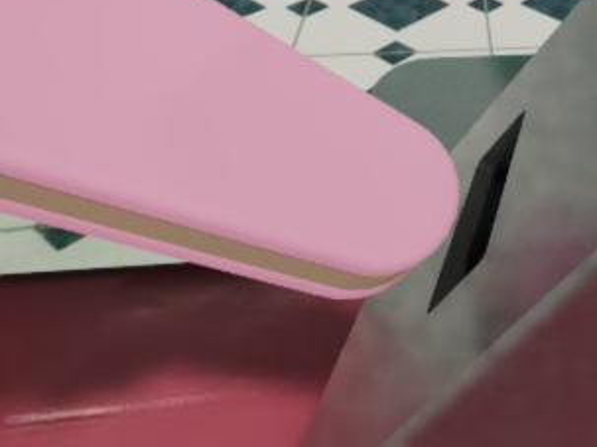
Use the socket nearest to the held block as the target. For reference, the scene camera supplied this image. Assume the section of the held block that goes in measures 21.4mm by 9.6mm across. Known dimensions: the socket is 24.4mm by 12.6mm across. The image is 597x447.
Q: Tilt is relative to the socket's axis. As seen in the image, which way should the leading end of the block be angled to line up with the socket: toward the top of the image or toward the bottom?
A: bottom

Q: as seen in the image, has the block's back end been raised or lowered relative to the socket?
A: it's been lowered.

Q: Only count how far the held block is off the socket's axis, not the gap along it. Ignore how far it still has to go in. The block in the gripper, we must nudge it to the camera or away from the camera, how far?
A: Away from the camera, 6.6 mm.

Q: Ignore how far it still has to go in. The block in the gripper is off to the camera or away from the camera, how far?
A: To the camera, 6.6 mm.

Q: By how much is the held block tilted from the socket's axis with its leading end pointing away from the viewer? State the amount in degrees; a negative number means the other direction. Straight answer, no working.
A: +5

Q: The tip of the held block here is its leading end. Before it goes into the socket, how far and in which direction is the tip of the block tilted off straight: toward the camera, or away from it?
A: 5° away from the camera

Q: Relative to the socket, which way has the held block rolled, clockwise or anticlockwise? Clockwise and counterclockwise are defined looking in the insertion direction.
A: clockwise

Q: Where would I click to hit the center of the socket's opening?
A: (481, 201)

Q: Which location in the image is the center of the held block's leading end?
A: (437, 233)

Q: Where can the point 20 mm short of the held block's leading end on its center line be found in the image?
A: (259, 152)

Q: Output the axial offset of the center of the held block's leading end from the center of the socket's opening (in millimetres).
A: 4.2

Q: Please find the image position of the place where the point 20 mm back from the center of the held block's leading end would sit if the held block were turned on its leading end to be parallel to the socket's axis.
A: (266, 143)

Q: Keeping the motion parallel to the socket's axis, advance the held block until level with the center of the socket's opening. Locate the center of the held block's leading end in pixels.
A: (470, 250)
